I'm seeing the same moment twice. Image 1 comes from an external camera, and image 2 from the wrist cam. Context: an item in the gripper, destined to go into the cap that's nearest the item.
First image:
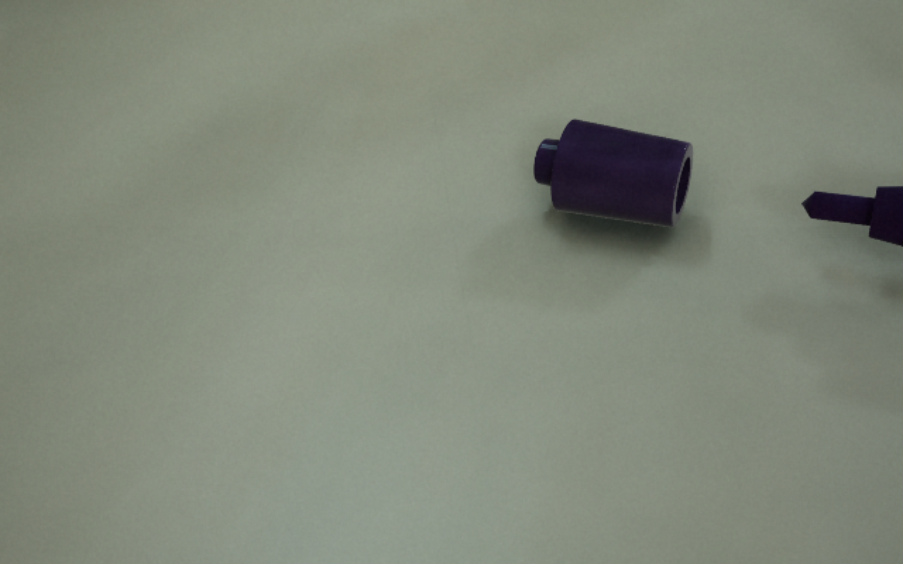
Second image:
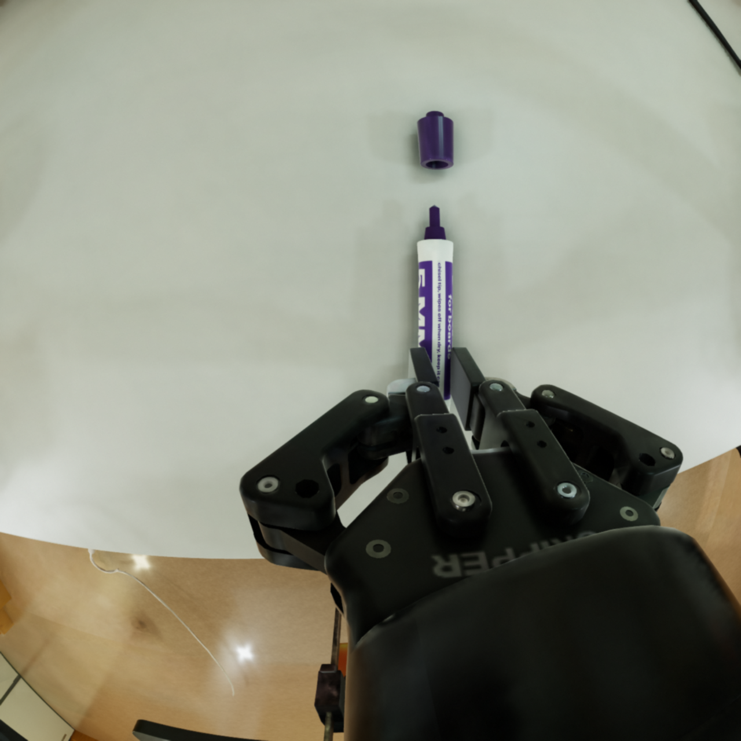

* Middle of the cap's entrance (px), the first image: [683, 185]
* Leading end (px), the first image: [801, 203]
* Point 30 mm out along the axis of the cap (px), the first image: [847, 214]
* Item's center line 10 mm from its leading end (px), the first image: [860, 210]
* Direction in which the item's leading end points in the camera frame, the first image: [-0.90, -0.16, 0.40]
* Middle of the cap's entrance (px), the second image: [436, 164]
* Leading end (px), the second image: [434, 204]
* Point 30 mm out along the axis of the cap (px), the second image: [438, 221]
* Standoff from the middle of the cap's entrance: 2.2 cm
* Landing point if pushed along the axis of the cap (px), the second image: [433, 163]
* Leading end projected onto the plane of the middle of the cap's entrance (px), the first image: [681, 182]
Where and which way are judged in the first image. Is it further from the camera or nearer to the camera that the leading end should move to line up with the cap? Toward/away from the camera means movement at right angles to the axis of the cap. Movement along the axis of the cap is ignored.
Further
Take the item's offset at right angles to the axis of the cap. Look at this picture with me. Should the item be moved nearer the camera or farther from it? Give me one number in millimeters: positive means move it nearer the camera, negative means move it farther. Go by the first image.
-3 mm
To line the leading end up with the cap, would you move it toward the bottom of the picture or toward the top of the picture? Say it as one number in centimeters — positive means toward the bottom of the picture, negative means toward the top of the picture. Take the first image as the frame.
+0.1
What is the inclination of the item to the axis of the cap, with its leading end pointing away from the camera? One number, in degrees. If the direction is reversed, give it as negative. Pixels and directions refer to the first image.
+2
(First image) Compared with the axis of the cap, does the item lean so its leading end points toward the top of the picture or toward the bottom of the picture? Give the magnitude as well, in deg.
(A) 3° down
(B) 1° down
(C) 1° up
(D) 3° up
A
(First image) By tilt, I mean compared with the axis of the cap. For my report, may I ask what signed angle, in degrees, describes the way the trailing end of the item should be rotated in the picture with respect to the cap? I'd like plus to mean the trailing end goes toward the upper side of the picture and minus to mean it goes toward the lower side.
-3°
